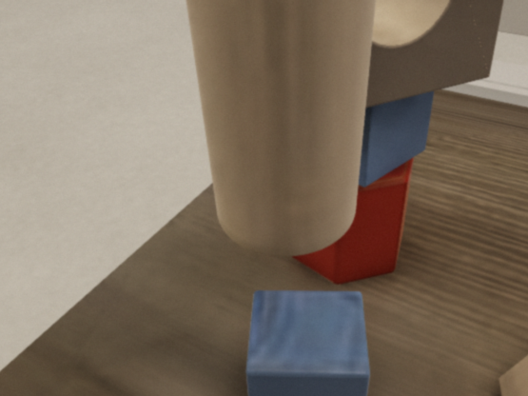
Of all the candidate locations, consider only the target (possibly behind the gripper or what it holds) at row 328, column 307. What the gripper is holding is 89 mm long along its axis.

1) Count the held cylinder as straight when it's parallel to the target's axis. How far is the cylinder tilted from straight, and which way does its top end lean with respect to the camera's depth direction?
7 degrees, top end toward the camera
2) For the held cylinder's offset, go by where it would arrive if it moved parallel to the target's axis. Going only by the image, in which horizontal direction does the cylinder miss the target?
Leftward
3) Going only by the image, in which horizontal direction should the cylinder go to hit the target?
Rightward
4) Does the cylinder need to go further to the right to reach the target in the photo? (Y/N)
Y
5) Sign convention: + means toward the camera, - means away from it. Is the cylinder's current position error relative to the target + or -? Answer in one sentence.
The error is -.
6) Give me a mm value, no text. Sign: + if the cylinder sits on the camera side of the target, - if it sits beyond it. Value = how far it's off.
-0.6
